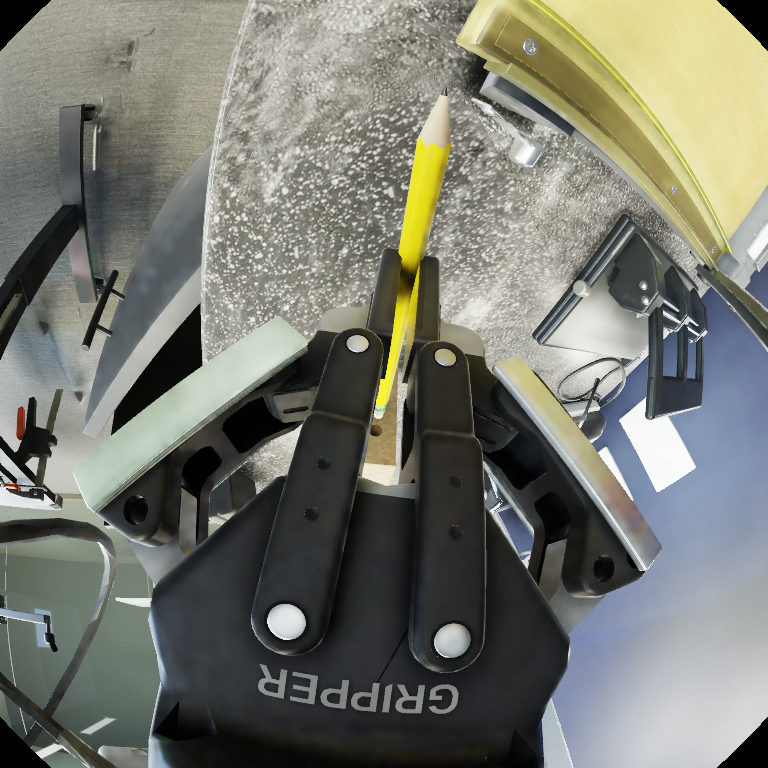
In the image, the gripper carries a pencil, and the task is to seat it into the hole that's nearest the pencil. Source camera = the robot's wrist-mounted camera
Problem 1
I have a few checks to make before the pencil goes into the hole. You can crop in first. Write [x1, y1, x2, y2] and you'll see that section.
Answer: [320, 360, 420, 460]
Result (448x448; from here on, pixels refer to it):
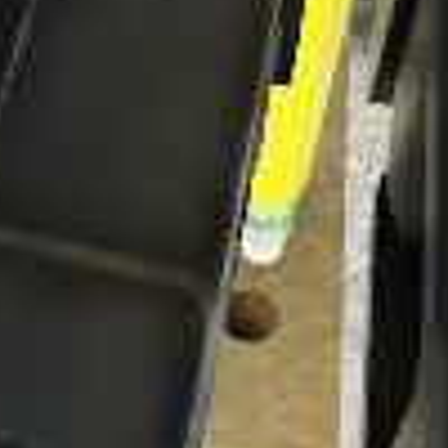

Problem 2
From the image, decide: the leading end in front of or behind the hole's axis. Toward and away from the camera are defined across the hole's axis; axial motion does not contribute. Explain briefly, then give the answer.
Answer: Leading end at (261,245), hole at (249,316)
Gap along the axis ≈ 15.7 mm
Pushed straight in, it lands at (250,298)
Its miss has a component of 17.5 px away from the viewer
Scale that way ≈ 5.69 px/mm
Offset = 17.5 / 5.69 = 3.1 mm
Final answer: Behind

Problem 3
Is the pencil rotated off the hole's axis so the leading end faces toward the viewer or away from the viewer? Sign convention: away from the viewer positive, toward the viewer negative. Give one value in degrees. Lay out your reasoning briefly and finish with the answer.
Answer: Leading end at (261,245)
50 mm back along its center line: (293,91)
If it were straight, that would be at (305,22)
The difference has a component of 64.6 px toward the viewer
At about 6.62 px/mm, that's 64.6 / 6.62 = 9.8 mm
Its back end leans asin(9.8 / 50) = 11° that way, so its leading end points away from the viewer
Final answer: 11

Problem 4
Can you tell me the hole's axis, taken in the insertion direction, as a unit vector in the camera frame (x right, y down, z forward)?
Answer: [-0.12, 0.60, 0.79]

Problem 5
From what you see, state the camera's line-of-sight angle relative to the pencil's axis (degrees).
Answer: 21

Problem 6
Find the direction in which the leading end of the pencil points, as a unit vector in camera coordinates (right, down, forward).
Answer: [-0.09, 0.43, 0.90]

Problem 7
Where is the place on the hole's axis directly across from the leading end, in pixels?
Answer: (259,263)
